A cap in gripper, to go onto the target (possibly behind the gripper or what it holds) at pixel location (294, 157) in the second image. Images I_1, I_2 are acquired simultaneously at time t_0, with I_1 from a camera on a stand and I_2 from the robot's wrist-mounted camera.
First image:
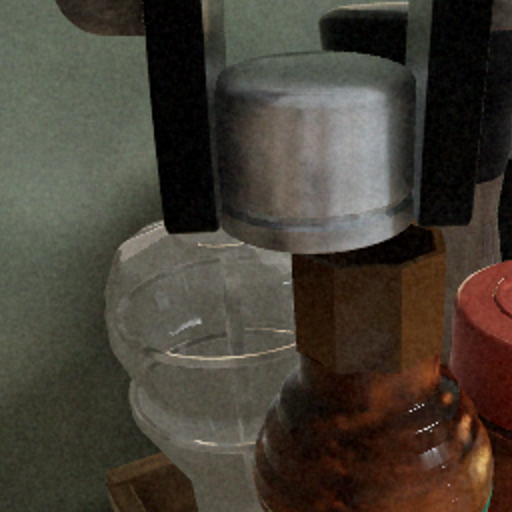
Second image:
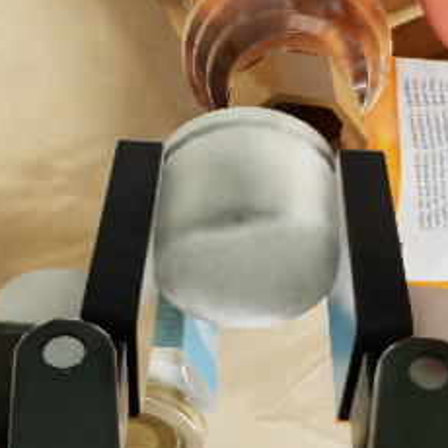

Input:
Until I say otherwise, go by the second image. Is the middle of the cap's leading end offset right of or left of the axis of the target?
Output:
left
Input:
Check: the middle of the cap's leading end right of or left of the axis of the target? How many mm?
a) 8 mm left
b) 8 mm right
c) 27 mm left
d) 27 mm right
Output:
a
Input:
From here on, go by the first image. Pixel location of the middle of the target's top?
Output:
(369,239)
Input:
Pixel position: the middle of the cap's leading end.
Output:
(316,205)
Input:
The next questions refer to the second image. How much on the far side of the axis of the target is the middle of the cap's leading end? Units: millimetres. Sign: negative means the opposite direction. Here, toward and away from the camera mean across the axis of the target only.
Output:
0
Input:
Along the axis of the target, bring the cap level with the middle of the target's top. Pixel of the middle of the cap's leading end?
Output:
(246,160)
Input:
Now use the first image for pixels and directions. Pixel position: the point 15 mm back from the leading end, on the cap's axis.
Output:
(315,106)
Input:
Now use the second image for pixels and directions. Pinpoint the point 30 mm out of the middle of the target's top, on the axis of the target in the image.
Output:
(303,272)
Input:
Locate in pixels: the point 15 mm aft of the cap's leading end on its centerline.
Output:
(245,247)
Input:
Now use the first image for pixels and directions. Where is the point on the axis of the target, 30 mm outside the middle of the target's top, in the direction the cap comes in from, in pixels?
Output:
(371,38)
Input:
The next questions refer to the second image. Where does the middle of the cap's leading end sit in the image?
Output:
(246,180)
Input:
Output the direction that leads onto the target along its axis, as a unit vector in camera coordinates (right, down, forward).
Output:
[0.01, -0.45, 0.90]
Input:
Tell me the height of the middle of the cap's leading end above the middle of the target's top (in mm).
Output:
6
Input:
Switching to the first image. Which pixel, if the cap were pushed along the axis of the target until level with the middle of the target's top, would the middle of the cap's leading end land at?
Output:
(317,244)
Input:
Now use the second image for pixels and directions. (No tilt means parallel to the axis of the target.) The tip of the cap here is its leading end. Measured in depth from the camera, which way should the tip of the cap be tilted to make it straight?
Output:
Away from the camera
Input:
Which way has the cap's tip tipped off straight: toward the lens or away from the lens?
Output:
Toward the lens, by 7°.
